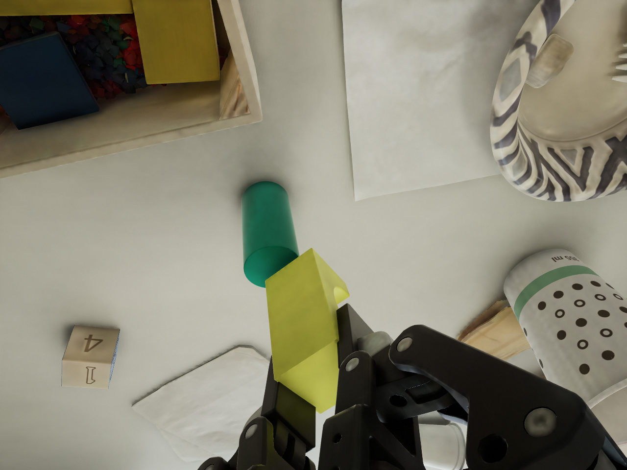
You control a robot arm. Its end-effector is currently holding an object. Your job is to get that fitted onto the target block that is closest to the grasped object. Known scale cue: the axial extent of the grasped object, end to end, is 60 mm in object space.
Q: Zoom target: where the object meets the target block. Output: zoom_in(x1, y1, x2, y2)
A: zoom_in(200, 200, 410, 410)
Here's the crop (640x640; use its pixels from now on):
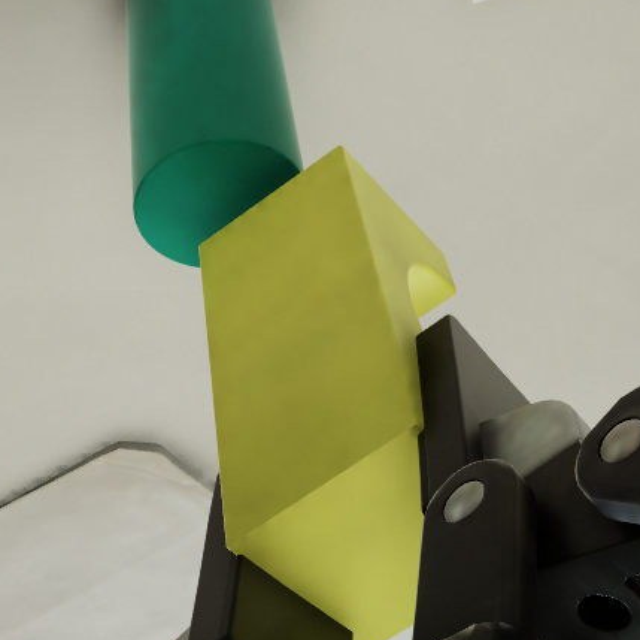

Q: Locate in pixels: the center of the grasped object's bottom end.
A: [323, 250]

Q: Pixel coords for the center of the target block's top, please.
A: [221, 207]

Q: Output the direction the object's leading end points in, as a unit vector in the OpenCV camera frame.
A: [-0.15, -0.51, 0.85]

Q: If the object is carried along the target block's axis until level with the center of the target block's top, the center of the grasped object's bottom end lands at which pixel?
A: [316, 216]

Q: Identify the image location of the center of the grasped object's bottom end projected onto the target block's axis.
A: [225, 242]

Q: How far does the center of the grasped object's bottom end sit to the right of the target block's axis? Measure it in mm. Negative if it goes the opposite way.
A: +15.2

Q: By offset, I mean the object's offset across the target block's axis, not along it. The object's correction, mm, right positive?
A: -15.2 mm

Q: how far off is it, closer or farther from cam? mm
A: farther, 5.2 mm

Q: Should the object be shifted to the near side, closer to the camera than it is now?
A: Yes

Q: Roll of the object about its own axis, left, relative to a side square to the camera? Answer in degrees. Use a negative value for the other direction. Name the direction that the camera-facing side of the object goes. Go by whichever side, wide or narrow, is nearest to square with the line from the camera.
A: +27

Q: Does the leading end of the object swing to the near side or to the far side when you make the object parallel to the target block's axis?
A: Near side

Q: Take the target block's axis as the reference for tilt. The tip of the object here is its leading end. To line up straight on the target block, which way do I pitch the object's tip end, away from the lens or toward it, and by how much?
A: Toward the lens, 7°
